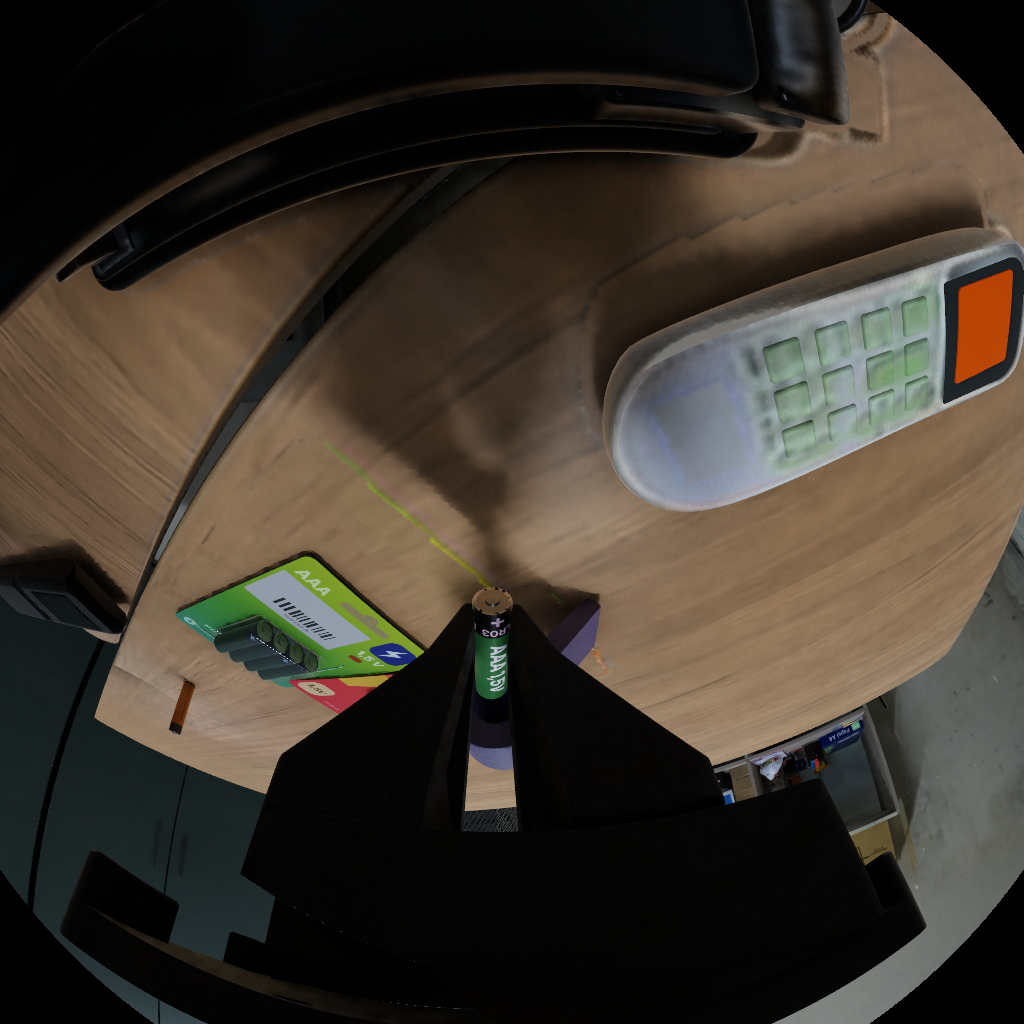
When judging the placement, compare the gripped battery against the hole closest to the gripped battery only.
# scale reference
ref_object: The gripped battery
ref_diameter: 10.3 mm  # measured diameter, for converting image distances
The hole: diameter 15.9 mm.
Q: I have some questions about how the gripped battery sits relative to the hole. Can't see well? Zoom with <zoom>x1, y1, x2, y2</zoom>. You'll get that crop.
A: <zoom>420, 600, 570, 750</zoom>
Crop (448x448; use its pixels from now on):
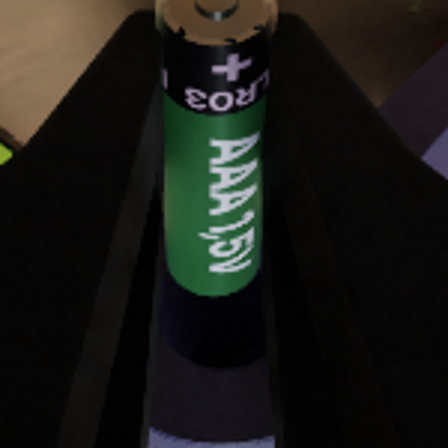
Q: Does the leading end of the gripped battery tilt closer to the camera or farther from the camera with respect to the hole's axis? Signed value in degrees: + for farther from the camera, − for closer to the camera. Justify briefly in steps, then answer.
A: Leading end at x=213, y=258
30 mm back along its center line: x=214, y=97
If it were straight, that would be at x=173, y=130
The difference has a component of 22.1 px farther from the camera
At about 9.36 px/mm, that's 22.1 / 9.36 = 2.4 mm
Its rear end leans asin(2.4 / 30) = 5° that way, so its leading end points closer to the camera
=> -5
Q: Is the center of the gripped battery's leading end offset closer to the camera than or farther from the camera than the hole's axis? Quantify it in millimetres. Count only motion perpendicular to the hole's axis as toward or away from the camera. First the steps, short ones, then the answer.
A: Leading end at x=213, y=258, hole at x=224, y=304
Gap along the axis ≈ 7.7 mm
Pushed straight in, it lands at x=221, y=283
Its miss has a component of 20.5 px farther from the camera
Scale that way ≈ 7.89 px/mm
Offset = 20.5 / 7.89 = 2.6 mm
=> Farther, 2.6 mm
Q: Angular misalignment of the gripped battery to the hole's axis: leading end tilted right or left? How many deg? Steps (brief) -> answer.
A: Leading end at x=213, y=258
30 mm back along its center line: x=214, y=97
If it were straight, that would be at x=173, y=130
The difference has a component of 48.9 px right
At about 10.95 px/mm, that's 48.9 / 10.95 = 4.5 mm
Its rear end leans asin(4.5 / 30) = 9° that way, so its leading end points left
=> Left, 9°
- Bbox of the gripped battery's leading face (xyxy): [166, 219, 260, 298]
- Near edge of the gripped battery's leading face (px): x=226, y=297
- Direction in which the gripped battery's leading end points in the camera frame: [-0.04, 0.80, 0.60]
